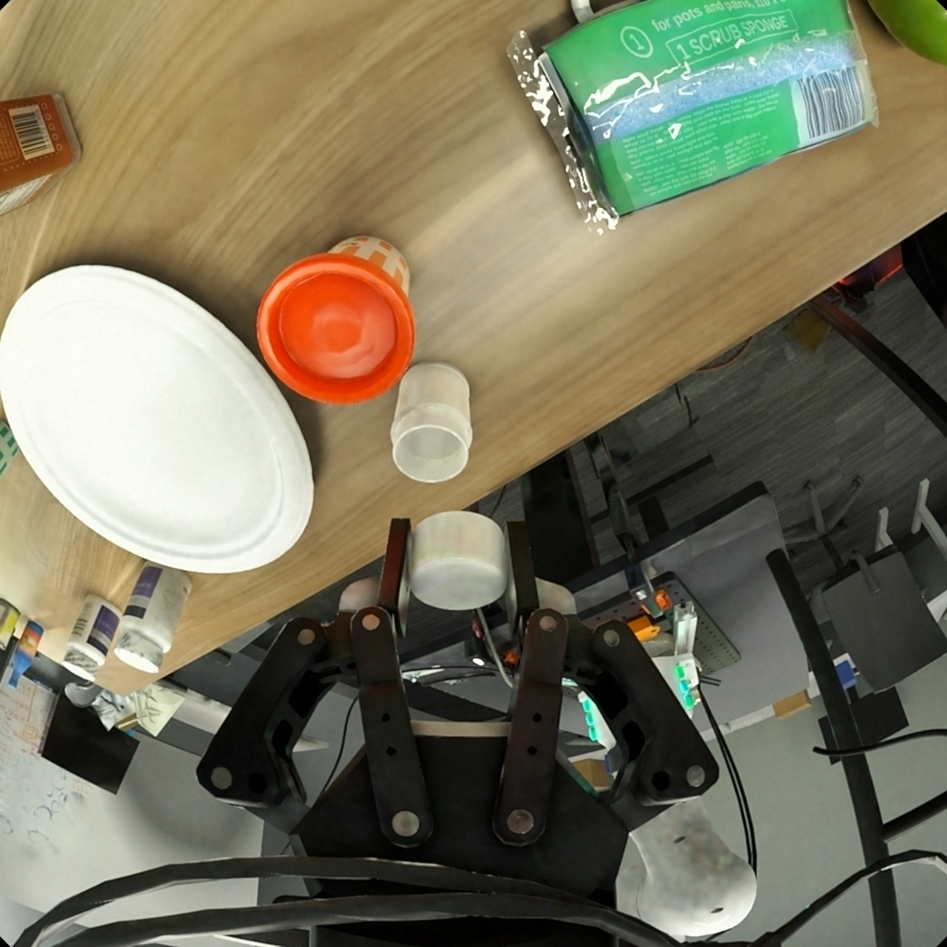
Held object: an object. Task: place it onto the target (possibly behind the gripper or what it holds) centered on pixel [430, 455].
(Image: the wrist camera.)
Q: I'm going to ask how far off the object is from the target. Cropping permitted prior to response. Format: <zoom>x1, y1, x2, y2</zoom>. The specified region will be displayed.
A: <zoom>310, 380, 590, 660</zoom>
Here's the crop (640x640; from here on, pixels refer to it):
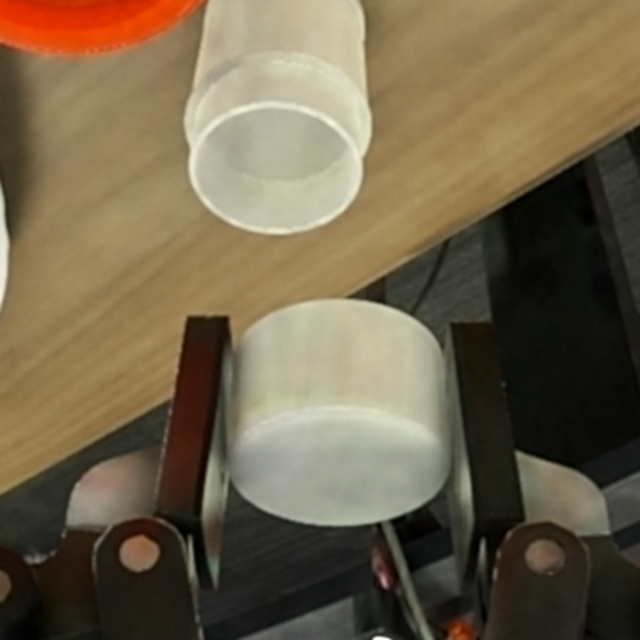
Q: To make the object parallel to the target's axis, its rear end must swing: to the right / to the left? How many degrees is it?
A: 0°
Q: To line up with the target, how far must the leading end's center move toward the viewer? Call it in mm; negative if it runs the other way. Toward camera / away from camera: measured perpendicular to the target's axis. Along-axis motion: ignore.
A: 10.4
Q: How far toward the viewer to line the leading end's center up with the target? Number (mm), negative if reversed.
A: 10.4
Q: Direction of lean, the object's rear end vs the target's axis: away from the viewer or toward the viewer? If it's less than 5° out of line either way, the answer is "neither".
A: neither
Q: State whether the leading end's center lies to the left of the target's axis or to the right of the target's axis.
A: Right
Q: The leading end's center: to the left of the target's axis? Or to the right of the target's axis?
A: Right
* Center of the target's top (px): (274, 172)
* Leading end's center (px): (337, 367)
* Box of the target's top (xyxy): [189, 102, 362, 235]
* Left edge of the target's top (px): (187, 169)
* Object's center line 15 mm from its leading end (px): (338, 448)
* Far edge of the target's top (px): (274, 235)
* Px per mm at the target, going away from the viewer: 4.5
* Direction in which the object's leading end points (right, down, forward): [-0.03, -0.70, 0.71]
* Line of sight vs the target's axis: 41°
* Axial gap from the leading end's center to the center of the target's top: 33.2 mm
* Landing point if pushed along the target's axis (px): (337, 219)
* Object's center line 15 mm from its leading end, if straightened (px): (337, 447)
